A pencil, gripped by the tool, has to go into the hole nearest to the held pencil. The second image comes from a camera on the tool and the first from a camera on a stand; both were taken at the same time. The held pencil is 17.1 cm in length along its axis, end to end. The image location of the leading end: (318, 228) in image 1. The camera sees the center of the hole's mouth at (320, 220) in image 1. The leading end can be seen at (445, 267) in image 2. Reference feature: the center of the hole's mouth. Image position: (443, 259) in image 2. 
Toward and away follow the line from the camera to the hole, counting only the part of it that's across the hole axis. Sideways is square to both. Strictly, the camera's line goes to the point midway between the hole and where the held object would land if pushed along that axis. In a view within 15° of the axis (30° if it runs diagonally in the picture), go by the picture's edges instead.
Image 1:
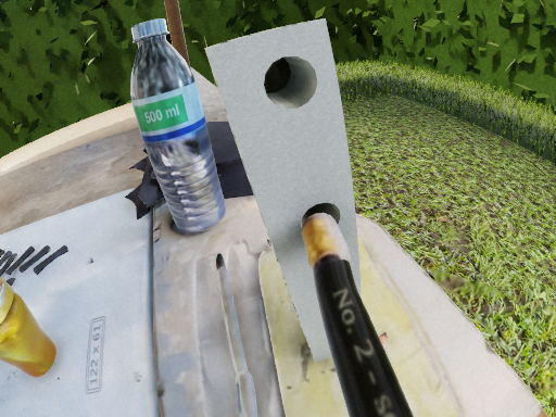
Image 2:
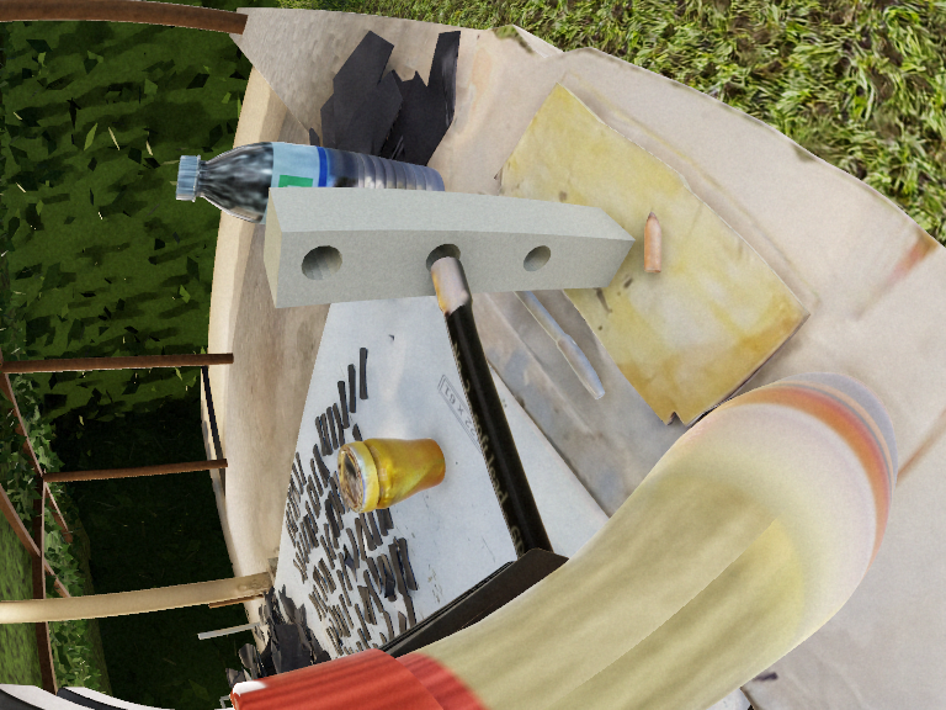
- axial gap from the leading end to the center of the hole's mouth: 2 mm
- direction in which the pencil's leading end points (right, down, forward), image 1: [-0.08, -0.42, 0.91]
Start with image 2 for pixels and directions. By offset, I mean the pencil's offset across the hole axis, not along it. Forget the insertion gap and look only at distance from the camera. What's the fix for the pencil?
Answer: Move it toward the camera.
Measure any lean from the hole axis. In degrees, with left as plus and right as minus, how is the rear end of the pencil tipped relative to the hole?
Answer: +12°
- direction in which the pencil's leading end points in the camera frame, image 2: [-0.25, -0.80, 0.55]
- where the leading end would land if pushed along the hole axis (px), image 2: (443, 263)
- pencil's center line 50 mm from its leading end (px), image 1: (369, 354)
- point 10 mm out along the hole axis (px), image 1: (332, 239)
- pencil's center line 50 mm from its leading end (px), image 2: (482, 380)
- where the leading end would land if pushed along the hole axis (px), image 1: (315, 224)
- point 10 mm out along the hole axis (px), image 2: (454, 275)
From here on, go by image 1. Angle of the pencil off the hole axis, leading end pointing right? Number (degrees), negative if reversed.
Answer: 4
